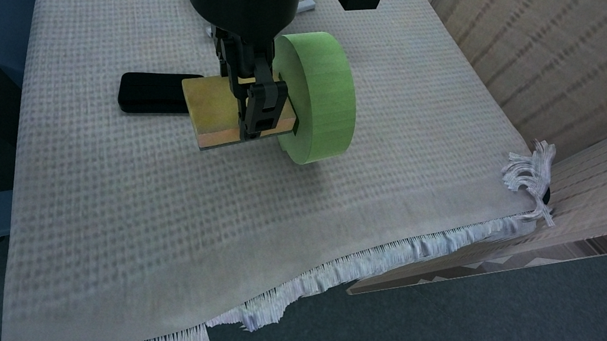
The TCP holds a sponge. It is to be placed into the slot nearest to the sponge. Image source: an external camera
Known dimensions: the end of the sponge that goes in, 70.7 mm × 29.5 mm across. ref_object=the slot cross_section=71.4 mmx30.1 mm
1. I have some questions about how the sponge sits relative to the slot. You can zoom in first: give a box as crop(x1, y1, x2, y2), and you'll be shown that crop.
crop(160, 30, 320, 190)
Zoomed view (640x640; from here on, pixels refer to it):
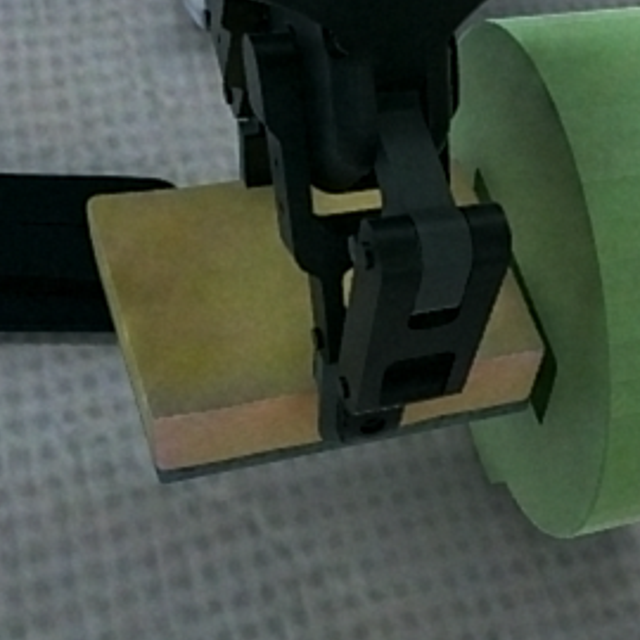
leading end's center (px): (495, 281)
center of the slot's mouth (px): (508, 295)
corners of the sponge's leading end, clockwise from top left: (461, 152), (550, 347), (528, 412), (447, 225)
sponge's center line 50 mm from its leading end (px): (319, 308)
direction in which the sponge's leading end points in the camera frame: [0.90, -0.23, 0.36]
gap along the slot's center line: 3 mm
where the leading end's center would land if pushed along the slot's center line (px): (505, 280)
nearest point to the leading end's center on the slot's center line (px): (498, 297)
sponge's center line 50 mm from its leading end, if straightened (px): (317, 310)

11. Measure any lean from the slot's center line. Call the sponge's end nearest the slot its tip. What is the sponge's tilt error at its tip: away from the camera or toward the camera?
The tip is off by 4° away from the camera.

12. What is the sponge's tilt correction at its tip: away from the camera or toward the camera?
The tip needs 4° toward the camera.

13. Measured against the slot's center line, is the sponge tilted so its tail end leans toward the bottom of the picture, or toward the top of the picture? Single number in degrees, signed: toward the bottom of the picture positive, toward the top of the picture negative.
0

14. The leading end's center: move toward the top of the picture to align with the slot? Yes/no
no

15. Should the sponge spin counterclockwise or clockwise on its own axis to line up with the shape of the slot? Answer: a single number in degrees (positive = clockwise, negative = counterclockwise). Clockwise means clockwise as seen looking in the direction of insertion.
+1

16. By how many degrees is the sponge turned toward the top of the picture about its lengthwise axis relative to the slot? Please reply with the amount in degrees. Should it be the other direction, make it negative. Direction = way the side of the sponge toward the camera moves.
+1
